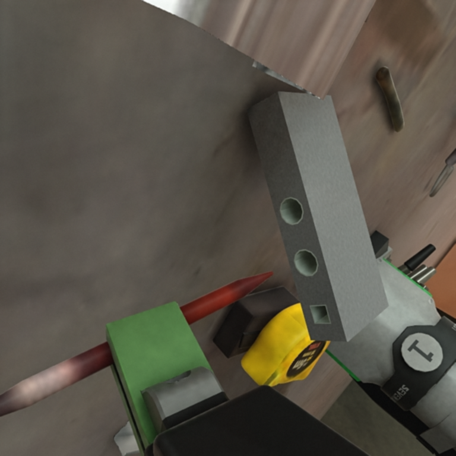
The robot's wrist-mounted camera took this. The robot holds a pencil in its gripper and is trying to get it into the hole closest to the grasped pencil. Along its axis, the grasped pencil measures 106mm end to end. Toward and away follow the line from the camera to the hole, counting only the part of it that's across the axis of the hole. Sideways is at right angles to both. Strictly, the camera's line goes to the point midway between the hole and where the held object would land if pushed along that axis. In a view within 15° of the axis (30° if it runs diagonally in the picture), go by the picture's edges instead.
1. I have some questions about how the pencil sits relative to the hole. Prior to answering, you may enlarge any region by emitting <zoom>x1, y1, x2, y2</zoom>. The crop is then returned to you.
<zoom>210, 190, 340, 320</zoom>
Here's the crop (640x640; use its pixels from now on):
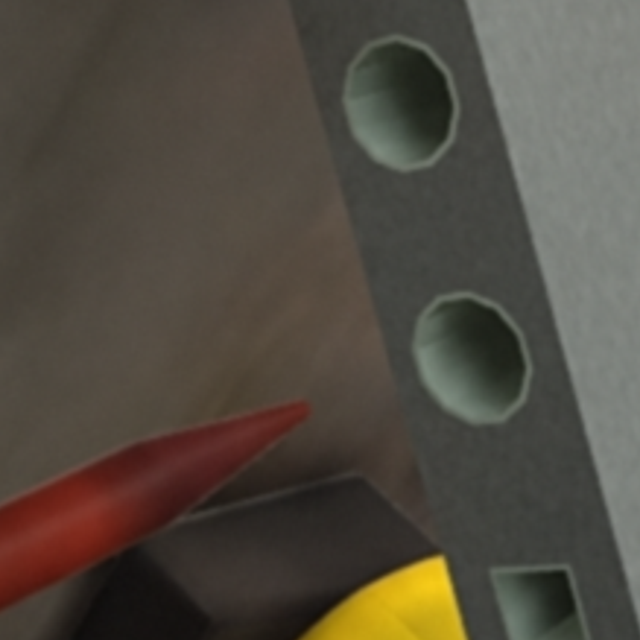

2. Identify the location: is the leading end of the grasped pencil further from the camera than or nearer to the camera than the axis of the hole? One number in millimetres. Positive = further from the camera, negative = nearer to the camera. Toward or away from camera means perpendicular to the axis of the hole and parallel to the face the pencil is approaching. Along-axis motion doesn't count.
2.4

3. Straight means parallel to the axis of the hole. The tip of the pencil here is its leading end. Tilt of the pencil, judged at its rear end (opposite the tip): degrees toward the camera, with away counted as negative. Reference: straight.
-11°

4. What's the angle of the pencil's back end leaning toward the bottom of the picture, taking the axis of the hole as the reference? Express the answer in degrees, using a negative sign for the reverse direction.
1

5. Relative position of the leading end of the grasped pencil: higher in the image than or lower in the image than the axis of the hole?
higher

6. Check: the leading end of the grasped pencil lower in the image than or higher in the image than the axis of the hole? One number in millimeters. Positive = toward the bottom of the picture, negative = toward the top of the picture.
-2.3

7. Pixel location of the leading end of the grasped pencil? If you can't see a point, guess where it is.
[308, 406]

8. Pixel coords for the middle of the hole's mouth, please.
[470, 358]

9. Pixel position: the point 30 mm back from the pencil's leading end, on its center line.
[19, 547]

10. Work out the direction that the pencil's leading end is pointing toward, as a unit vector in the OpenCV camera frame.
[0.78, -0.29, 0.55]

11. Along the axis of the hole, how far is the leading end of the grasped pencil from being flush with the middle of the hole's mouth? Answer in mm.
19.6 mm

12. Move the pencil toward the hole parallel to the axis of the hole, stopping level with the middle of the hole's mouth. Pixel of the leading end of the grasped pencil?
[439, 344]

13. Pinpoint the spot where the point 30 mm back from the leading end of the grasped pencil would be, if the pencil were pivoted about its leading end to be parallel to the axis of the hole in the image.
[58, 523]
